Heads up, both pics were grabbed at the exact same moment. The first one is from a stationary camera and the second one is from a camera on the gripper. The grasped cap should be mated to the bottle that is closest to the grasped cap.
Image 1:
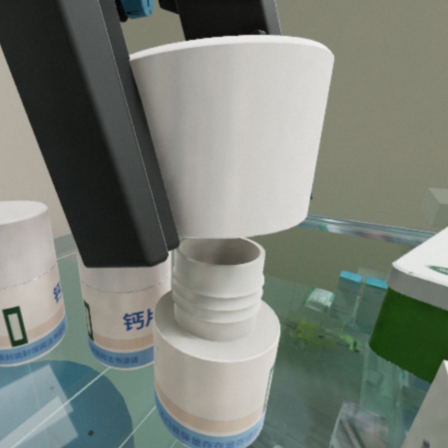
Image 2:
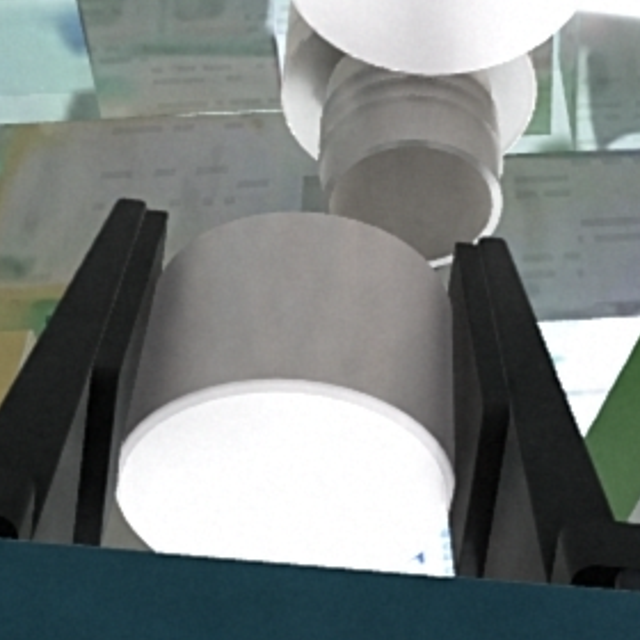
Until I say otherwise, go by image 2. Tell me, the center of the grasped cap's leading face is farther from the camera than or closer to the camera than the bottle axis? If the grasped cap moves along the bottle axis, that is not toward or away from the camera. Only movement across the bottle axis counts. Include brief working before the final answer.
Image 2: leading end at [302, 318], bottle at [411, 207]
Image 1: leading end at [206, 206], bottle at [218, 247]
Let g be the gap along the axis, d the offset away from image 2's camera, and s the offset to the right in image 2
s ≈ -14.7 mm
In image 2 it looks 14.1 mm out along the axis: 0.72 g + 0.7 d + 0.04 s = 14.1
In image 1 it looks 9.1 mm out along the axis: 0.92 g - 0.19 d + 0.33 s = 9.1
Solving: g = 16.1 mm, d = 4.4 mm
=> farther

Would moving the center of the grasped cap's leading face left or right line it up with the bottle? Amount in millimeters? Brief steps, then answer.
Leading end at [302, 318], bottle at [411, 207]
Gap along the axis ≈ 16.0 mm
Pushed straight on, it lands at [308, 228]
Its miss has a component of 102.4 px left
Scale that way ≈ 6.95 px/mm
Offset = 102.4 / 6.95 = 14.7 mm
=> right, 14.7 mm

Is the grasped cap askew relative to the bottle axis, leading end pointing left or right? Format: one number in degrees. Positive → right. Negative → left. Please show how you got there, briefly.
Leading end at [302, 318]
20 mm back along its center line: [289, 449]
If it were straight, that would be at [294, 450]
The difference has a component of 4.7 px left
At about 8.22 px/mm, that's 4.7 / 8.22 = 0.6 mm
Its tail end leans asin(0.6 / 20) = 2° that way, so its leading end points right
=> 2

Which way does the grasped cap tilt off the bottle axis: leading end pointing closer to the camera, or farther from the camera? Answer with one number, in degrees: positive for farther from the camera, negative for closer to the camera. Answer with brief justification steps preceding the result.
If it were straight, the grasped cap would be seen about 50° from end-on
It's seen about 50° from end-on
Its tail end leans 50 - 50 = 0°
=> 0
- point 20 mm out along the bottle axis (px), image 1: [223, 179]
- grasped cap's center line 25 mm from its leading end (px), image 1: [209, 80]
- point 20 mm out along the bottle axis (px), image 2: [413, 319]
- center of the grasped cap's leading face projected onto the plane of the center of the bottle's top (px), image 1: [203, 269]

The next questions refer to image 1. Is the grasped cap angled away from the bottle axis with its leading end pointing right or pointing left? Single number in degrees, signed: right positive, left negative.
1

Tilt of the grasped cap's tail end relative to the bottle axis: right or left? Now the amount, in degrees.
left, 1°
